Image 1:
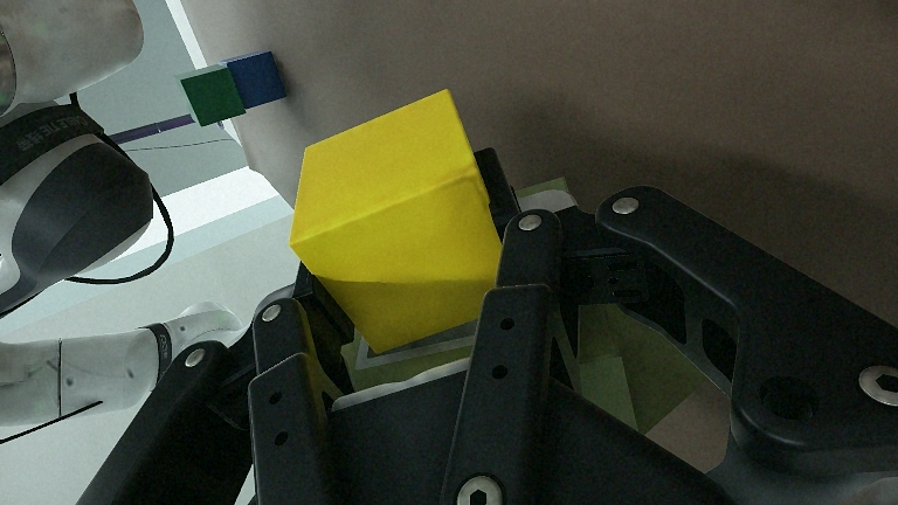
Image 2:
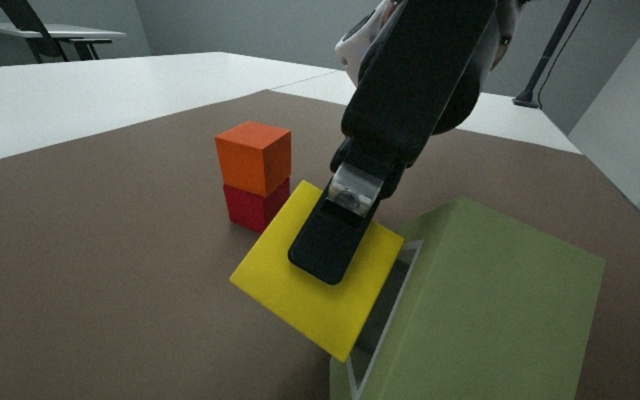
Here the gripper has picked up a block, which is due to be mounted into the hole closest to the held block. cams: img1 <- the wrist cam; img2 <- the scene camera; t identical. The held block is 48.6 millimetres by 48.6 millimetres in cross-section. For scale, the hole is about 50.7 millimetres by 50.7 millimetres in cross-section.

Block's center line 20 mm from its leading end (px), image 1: (417, 231)
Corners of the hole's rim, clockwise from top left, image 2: (385, 253), (417, 248), (357, 392), (346, 340)
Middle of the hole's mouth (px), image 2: (375, 302)

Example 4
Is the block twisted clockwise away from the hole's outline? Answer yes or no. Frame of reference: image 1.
No

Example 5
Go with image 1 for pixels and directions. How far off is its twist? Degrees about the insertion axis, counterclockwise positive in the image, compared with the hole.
+8.7

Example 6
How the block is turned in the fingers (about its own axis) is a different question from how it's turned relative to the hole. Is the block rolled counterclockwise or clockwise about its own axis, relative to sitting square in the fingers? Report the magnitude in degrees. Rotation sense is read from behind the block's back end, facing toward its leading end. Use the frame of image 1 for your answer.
Counterclockwise, 1.8°
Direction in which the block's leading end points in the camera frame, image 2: [0.85, 0.50, -0.18]
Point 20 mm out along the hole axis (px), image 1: (422, 241)

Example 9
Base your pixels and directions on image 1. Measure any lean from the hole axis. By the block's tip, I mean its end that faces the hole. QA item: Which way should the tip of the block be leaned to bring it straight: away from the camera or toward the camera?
The tip should be leaned 4.6° toward the camera.
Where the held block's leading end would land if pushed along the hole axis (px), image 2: (375, 302)
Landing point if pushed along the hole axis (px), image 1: (445, 285)
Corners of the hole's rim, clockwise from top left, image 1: (386, 256), (510, 222), (523, 324), (366, 359)
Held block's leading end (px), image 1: (440, 274)
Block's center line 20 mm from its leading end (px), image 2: (326, 271)
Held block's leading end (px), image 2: (364, 296)
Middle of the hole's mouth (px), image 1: (444, 284)
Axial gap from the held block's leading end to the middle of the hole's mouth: 5.3 mm
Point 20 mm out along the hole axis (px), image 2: (335, 281)

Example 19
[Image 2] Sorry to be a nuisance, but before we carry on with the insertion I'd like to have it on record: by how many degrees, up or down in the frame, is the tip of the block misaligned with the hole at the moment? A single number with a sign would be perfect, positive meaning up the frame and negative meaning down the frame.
-4.7°
